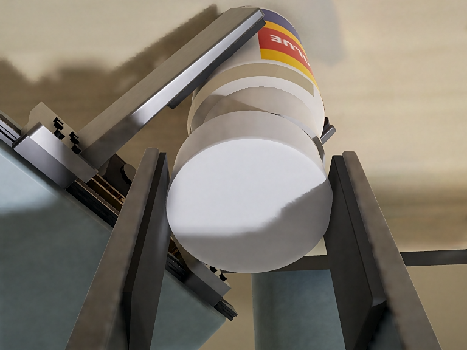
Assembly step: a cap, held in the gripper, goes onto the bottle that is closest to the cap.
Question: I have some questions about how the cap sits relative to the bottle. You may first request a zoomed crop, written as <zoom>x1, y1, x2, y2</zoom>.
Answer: <zoom>160, 40, 410, 290</zoom>
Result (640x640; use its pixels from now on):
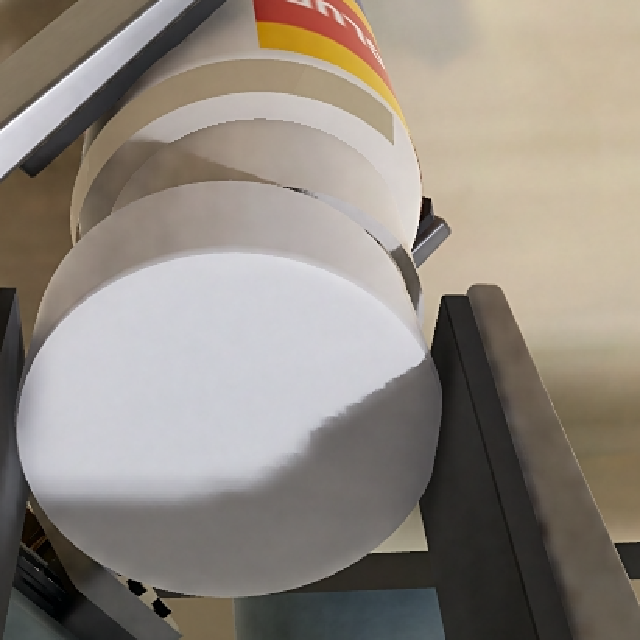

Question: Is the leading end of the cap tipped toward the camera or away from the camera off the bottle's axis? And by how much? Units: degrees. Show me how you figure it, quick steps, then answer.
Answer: Leading end at [224, 358]
10 mm back along its center line: [226, 399]
If it were straight, that would be at [226, 408]
The difference has a component of 8.0 px toward the camera
At about 5.69 px/mm, that's 8.0 / 5.69 = 1.4 mm
Its tail end leans asin(1.4 / 10) = 8° that way, so its leading end points away from the camera
So: away, 8°

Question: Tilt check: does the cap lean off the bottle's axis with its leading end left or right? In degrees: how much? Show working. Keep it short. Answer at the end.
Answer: Leading end at [224, 358]
10 mm back along its center line: [226, 399]
If it were straight, that would be at [226, 408]
The difference has a component of 0.7 px right
At about 7.71 px/mm, that's 0.7 / 7.71 = 0.1 mm
Its tail end leans asin(0.1 / 10) = 1° that way, so its leading end points left
So: left, 1°
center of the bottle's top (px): [259, 329]
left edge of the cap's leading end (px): [36, 371]
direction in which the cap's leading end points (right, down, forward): [0.00, -0.52, 0.86]
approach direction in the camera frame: [0.00, -0.63, 0.77]
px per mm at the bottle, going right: 7.0
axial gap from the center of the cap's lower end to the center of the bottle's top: 6.6 mm
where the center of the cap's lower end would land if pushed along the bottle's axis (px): [223, 329]
